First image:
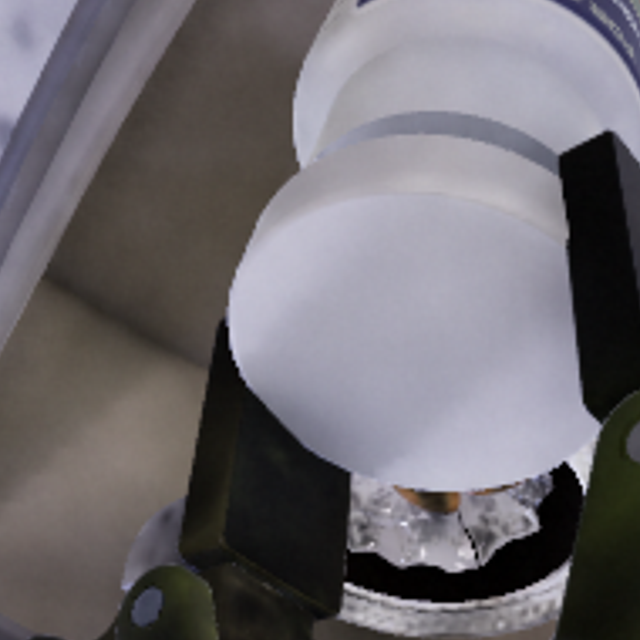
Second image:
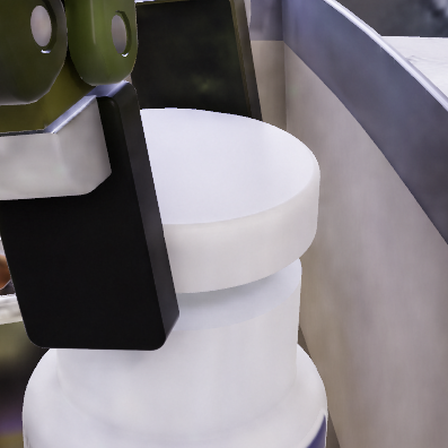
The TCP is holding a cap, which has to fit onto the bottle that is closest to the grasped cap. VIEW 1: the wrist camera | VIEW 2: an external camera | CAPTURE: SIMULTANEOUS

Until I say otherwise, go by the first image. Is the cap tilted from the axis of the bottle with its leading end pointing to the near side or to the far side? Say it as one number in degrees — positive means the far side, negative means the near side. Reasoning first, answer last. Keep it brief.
If it were straight, the cap would be seen about 41° from end-on
It's seen about 40° from end-on
Its tail end leans 41 - 40 = 1° to the near side, so its leading end points to the far side
Answer: 1

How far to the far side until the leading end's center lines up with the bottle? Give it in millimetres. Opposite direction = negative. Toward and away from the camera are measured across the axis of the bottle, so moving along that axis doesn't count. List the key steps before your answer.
The first image: leading end at [436, 300], bottle at [446, 253]
The second image: leading end at [174, 217], bottle at [178, 261]
Let g be the gap along the axis, d the offset away from the first image's camera, and s the offset to the right in the first image
s ≈ 0.0 mm
In the first image it looks 5.8 mm out along the axis: 0.62 g + 0.79 d = 5.8
In the second image it looks 7.1 mm out along the axis: 0.87 g + 0.43 d - 0.22 s = 7.1
Solving: g = 7.4 mm, d = 1.5 mm
Answer: -1.5
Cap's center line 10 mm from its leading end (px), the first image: [425, 354]
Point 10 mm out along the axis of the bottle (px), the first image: [435, 304]
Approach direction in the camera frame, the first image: [0.12, -0.50, 0.86]
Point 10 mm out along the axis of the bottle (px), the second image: [179, 206]
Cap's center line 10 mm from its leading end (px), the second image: [174, 161]
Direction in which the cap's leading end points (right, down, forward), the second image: [-0.04, 0.93, 0.37]
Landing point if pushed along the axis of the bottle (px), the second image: [173, 257]
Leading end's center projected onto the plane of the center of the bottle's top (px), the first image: [444, 263]

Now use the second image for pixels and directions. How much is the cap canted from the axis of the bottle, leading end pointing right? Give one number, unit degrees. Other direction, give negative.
0
